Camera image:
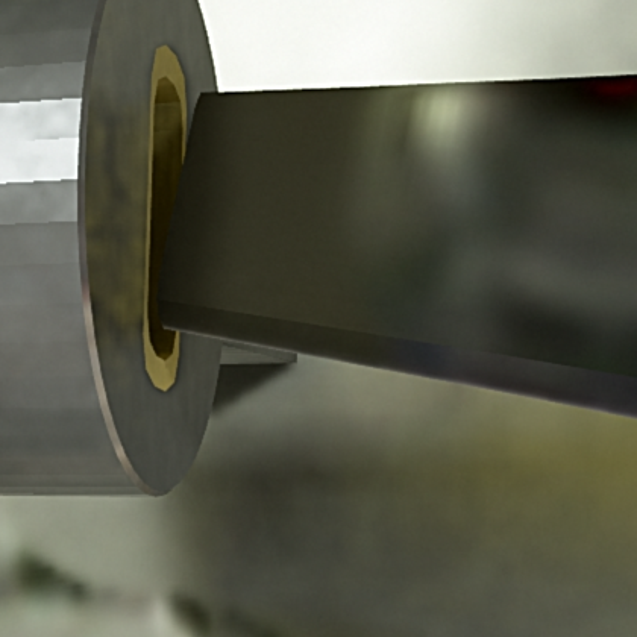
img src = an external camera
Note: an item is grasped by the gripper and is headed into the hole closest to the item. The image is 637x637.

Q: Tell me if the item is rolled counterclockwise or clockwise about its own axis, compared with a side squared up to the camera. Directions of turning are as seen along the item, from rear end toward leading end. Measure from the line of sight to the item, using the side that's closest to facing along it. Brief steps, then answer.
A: Across its leading end, its midline runs from (160, 324) to (208, 100)
Square to the camera, that would run from (172, 334) to (197, 84)
So it's rolled about 26° clockwise
So: clockwise

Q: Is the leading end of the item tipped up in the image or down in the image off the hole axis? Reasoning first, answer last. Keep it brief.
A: Leading end at (184, 210)
30 mm back along its center line: (456, 230)
If it were straight, that would be at (458, 198)
The difference has a component of 32.4 px down in the image
At about 9.42 px/mm, that's 32.4 / 9.42 = 3.4 mm
Its rear end leans asin(3.4 / 30) = 7° that way, so its leading end points up in the image
So: up

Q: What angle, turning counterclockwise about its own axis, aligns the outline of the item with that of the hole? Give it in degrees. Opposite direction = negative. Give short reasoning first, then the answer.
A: Across its leading end, its midline runs from (160, 324) to (208, 100)
Matched to the hole, that would run from (167, 333) to (201, 88)
So it's rolled about 16° clockwise
So: +16

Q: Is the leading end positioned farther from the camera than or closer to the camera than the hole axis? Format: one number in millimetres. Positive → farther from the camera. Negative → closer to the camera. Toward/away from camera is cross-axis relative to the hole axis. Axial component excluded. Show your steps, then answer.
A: Leading end at (184, 210), hole at (165, 219)
Gap along the axis ≈ 2.2 mm
Pushed straight in, it lands at (165, 211)
Its miss has a component of 0.6 px farther from the camera
Scale that way ≈ 2.29 px/mm
Offset = 0.6 / 2.29 = 0.3 mm
So: +0.3

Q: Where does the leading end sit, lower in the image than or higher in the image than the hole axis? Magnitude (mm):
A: higher, 0.8 mm

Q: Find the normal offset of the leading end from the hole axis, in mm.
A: 0.9 mm
